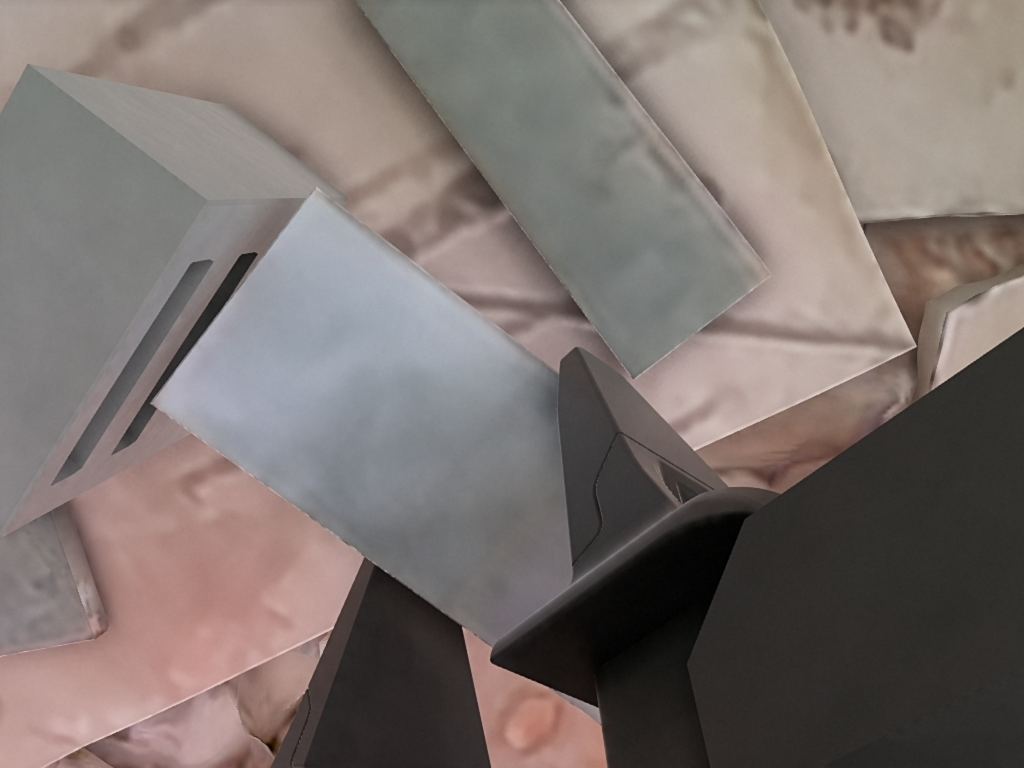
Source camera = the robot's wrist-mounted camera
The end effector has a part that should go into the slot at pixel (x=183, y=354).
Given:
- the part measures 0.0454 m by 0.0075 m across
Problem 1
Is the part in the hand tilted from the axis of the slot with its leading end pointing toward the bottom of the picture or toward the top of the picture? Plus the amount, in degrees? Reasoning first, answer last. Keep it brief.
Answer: Leading end at (236, 294)
50 mm back along its center line: (474, 469)
If it were straight, that would be at (471, 472)
The difference has a component of 4.2 px toward the top of the picture
At about 5.89 px/mm, that's 4.2 / 5.89 = 0.7 mm
Its back end leans asin(0.7 / 50) = 1° that way, so its leading end points toward the bottom of the picture
Answer: Down, 1°
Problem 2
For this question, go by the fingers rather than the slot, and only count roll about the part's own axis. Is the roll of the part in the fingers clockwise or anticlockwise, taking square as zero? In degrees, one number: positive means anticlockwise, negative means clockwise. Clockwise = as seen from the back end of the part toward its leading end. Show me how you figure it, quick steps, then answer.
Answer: Across its leading end, its midline runs from (157, 401) to (315, 186)
Square in the fingers, that would run from (187, 387) to (292, 188)
So it's rolled about 28° clockwise
Answer: -28
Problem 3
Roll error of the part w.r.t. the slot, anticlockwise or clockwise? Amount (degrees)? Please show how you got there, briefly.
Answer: Across its leading end, its midline runs from (157, 401) to (315, 186)
Matched to the slot, that would run from (170, 397) to (307, 183)
So it's rolled about 13° clockwise
Answer: Clockwise, 13°
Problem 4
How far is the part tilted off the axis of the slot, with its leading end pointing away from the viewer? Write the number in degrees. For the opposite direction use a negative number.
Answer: -1
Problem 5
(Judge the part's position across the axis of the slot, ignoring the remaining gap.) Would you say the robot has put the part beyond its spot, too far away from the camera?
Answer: No
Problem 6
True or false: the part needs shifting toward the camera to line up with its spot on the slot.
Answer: False
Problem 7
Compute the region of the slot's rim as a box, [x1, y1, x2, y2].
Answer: [108, 251, 259, 456]
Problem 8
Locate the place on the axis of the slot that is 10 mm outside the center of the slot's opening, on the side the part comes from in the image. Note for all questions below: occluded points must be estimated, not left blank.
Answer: (227, 387)
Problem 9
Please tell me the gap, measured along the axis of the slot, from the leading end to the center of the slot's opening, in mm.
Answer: 4.7 mm
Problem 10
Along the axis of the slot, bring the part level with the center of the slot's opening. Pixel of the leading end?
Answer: (213, 277)
